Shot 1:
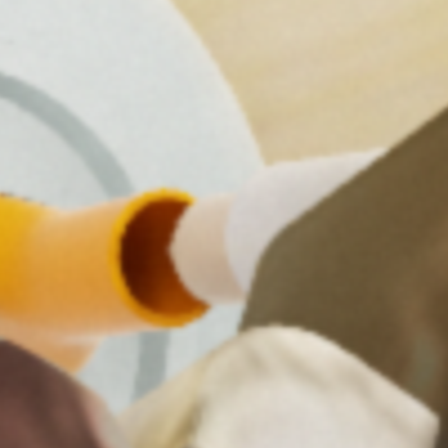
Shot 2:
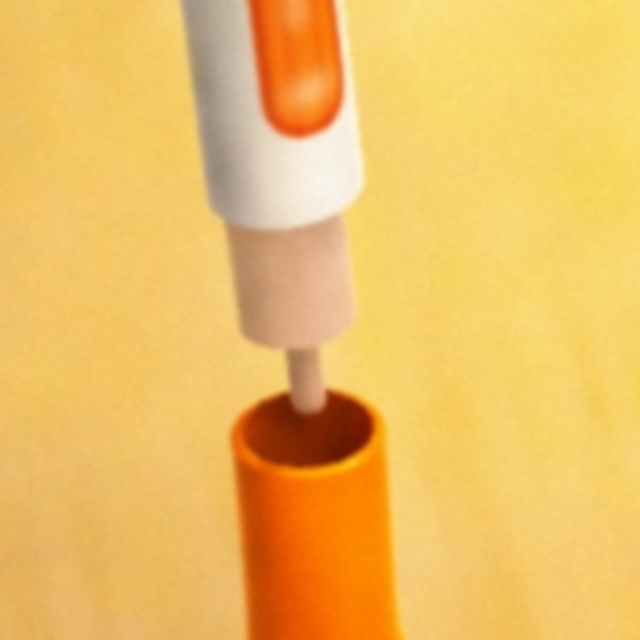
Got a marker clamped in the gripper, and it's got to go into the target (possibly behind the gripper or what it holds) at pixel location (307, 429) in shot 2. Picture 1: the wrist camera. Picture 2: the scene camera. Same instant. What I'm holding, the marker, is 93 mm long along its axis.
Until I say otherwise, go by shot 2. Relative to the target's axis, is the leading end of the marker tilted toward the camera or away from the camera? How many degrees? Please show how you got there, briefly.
Leading end at (310, 411)
30 mm back along its center line: (255, 20)
If it were straight, that would be at (281, 29)
The difference has a component of 12.2 px away from the camera
At about 8.25 px/mm, that's 12.2 / 8.25 = 1.5 mm
Its back end leans asin(1.5 / 30) = 3° that way, so its leading end points toward the camera
Answer: Toward, 3°
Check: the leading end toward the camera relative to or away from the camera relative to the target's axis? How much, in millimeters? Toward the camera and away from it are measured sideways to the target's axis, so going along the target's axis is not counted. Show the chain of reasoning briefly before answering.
Shot 2: leading end at (310, 411), target at (307, 429)
Shot 1: leading end at (177, 252), target at (170, 257)
Let g be the gap along the axis, d the offset away from shot 2's camera, and s the offset to the right in shot 2
s ≈ 0.3 mm
In shot 2 it looks 1.2 mm out along the axis: 0.82 g + 0.58 d = 1.2
In shot 1 it looks 0.6 mm out along the axis: 0.47 g - 0.88 d - 0.05 s = 0.6
Solving: g = 1.4 mm, d = 0.1 mm
Answer: Away, 0.1 mm
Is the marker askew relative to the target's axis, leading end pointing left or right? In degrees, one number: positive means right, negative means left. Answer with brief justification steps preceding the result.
Leading end at (310, 411)
30 mm back along its center line: (255, 20)
If it were straight, that would be at (281, 29)
The difference has a component of 24.9 px left
At about 15.59 px/mm, that's 24.9 / 15.59 = 1.6 mm
Its back end leans asin(1.6 / 30) = 3° that way, so its leading end points right
Answer: 3
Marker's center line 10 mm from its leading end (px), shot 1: (237, 248)
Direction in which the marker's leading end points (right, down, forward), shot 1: [-0.46, 0.25, 0.85]
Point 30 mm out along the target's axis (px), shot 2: (278, 48)
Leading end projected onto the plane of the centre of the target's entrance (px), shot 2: (312, 428)
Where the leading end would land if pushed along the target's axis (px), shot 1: (168, 253)
